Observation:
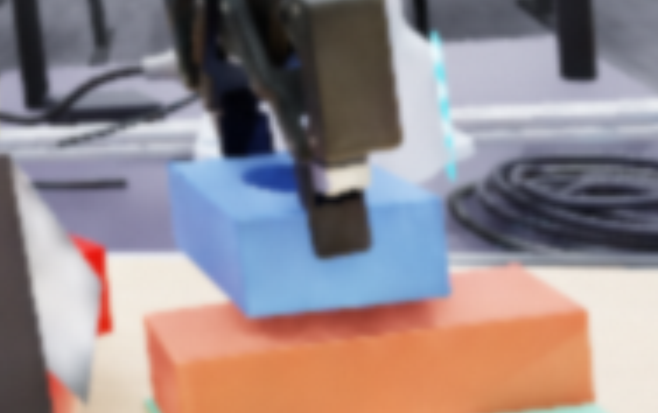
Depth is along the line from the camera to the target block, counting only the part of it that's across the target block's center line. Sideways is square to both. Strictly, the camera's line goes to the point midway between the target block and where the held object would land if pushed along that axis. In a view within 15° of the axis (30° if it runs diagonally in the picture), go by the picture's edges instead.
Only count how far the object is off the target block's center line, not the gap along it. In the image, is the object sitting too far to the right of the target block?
No
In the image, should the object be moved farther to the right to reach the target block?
Yes
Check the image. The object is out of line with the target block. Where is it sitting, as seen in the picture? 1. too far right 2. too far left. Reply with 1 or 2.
2
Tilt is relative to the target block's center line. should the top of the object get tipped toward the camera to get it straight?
yes
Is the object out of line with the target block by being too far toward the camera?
No
